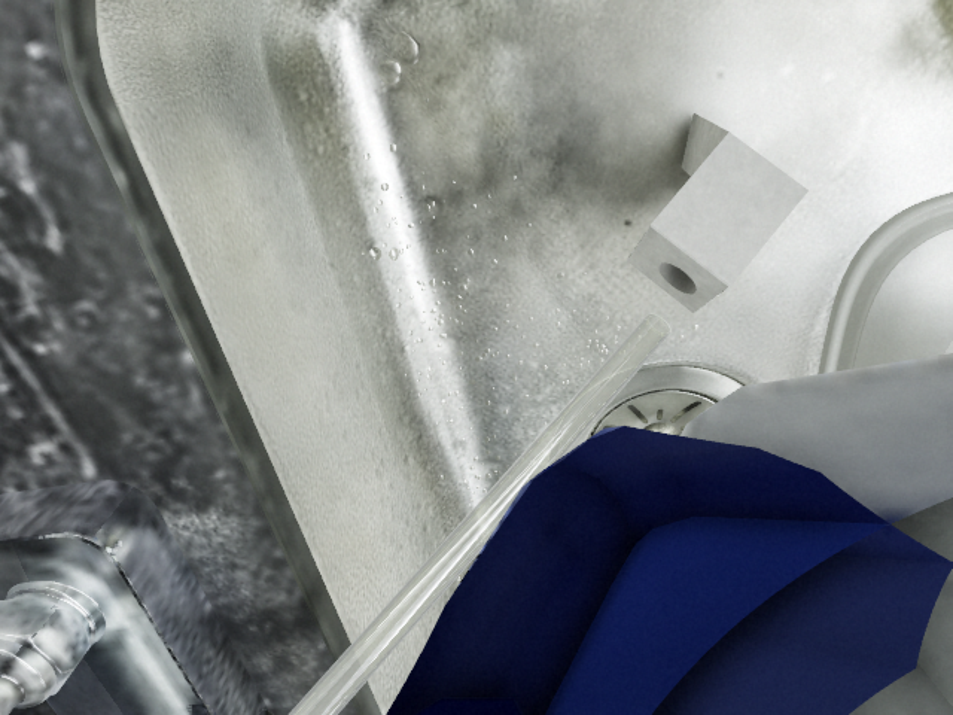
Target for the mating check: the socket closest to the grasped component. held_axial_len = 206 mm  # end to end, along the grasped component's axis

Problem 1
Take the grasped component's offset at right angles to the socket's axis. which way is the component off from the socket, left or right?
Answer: right
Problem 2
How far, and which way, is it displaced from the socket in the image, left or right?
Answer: 5 mm right
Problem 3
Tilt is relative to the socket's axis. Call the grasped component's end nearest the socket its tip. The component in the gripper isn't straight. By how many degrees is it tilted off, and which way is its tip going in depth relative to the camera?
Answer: 9°, tip away from the camera
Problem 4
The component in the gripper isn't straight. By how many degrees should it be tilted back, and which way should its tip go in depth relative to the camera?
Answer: 9°, tip toward the camera
